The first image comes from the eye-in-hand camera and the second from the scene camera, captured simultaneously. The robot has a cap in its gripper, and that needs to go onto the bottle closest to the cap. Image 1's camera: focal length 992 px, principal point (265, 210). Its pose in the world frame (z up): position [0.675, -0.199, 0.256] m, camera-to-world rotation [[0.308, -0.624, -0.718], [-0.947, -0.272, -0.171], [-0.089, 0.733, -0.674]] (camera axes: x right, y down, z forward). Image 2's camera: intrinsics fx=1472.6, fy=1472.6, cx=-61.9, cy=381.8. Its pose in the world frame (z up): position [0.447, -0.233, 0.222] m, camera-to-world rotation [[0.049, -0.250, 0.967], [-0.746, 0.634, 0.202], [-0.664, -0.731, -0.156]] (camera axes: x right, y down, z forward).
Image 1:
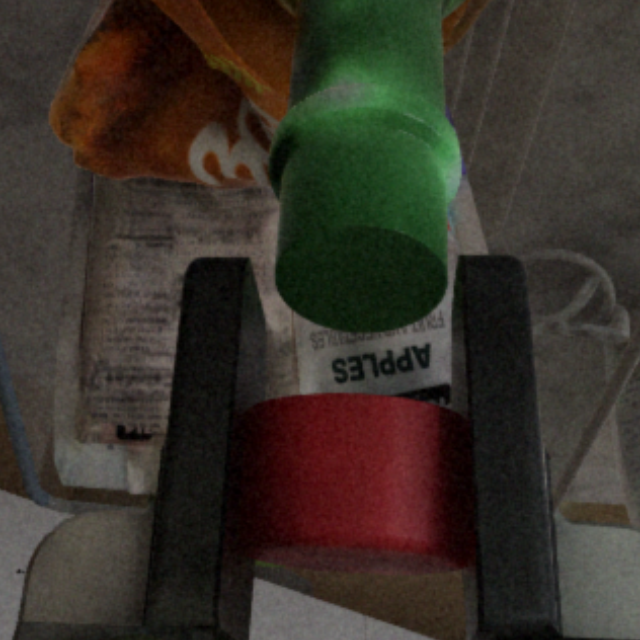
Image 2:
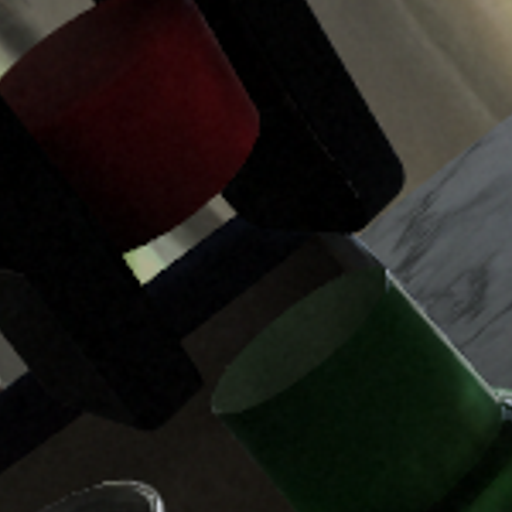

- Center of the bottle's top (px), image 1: (360, 283)
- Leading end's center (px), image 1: (354, 422)
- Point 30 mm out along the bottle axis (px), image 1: (353, 513)
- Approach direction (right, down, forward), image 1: [0.09, -0.73, 0.67]
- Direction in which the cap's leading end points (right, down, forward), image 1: [0.07, -0.90, 0.43]
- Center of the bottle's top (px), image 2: (296, 339)
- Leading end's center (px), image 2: (147, 180)
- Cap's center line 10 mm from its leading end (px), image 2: (93, 97)
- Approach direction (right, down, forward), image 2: [0.66, 0.73, 0.16]
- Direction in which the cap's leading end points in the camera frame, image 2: [0.57, 0.70, 0.43]
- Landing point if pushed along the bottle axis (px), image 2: (284, 341)
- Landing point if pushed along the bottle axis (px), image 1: (359, 271)

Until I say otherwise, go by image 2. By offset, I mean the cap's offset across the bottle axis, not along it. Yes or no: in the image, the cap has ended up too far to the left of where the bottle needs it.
Yes

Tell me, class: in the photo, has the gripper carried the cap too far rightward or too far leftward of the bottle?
It has carried it too far leftward.

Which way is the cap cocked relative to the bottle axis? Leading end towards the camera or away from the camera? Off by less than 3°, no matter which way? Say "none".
Away

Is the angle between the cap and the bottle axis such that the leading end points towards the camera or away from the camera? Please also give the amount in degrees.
16° away

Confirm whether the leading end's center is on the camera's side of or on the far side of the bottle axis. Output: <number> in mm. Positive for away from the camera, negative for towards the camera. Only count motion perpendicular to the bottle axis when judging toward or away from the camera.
2.1

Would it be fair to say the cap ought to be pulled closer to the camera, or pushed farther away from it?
pulled

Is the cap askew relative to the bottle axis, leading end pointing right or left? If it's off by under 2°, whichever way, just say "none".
Left

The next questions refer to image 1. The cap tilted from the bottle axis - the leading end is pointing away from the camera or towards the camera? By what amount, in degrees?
17° towards

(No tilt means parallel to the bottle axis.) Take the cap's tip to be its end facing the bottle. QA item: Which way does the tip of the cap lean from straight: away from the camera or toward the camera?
The tip leans 17° toward the camera.
